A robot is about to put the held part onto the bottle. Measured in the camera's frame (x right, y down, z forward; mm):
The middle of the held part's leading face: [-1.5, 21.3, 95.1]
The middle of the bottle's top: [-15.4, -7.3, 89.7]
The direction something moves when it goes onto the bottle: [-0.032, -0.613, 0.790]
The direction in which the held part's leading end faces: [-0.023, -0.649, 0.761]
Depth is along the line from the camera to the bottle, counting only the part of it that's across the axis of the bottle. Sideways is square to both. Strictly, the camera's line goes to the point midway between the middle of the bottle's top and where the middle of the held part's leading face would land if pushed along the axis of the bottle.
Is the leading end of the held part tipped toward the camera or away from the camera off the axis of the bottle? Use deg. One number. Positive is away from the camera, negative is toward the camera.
-3

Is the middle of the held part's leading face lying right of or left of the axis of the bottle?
right

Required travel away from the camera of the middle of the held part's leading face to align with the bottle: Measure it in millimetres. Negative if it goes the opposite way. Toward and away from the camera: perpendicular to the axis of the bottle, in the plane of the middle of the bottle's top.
-24.4
